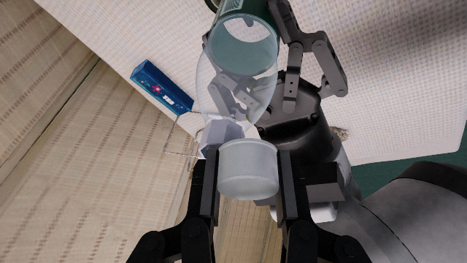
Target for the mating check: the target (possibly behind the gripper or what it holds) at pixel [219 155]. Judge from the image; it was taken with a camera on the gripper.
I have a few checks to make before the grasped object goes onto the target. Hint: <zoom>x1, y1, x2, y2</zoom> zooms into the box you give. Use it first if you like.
<zoom>170, 80, 330, 240</zoom>
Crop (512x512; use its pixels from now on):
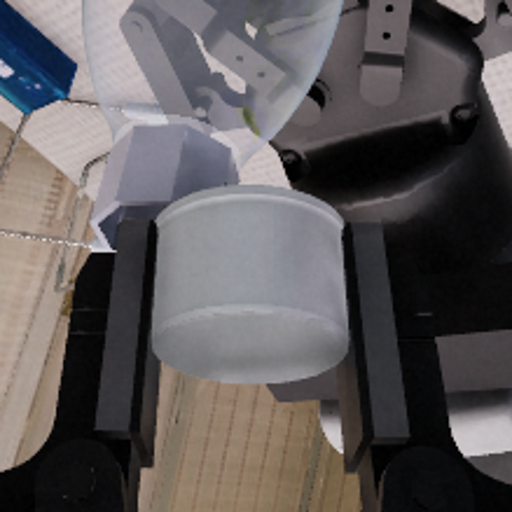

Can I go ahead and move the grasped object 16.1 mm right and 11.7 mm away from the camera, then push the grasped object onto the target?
No. That move goes the wrong way. Swing the grasped object's back end 7° left, pivoting on its leading end. Shift the grasped object 16.1 mm left and 11.7 mm away from the camera. Then guide it straight on.
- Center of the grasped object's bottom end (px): [248, 235]
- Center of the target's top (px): [159, 239]
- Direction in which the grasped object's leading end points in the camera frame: [0.03, -0.82, 0.56]
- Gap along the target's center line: 2.6 mm
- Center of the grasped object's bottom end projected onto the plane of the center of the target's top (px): [250, 223]
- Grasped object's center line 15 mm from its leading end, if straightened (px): [237, 313]
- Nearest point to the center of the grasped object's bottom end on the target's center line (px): [156, 250]
